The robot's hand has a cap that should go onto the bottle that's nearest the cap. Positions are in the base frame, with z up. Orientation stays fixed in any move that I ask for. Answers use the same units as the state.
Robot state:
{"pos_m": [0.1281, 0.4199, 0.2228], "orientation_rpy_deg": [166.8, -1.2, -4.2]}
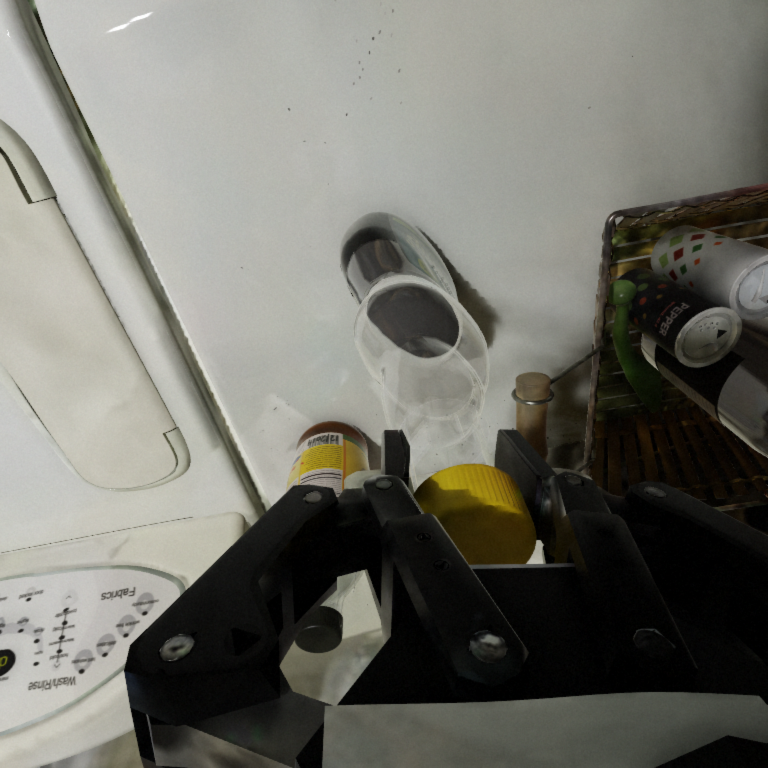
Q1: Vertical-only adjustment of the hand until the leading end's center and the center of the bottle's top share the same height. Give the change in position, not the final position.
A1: [0.0000, 0.0000, -0.0112]
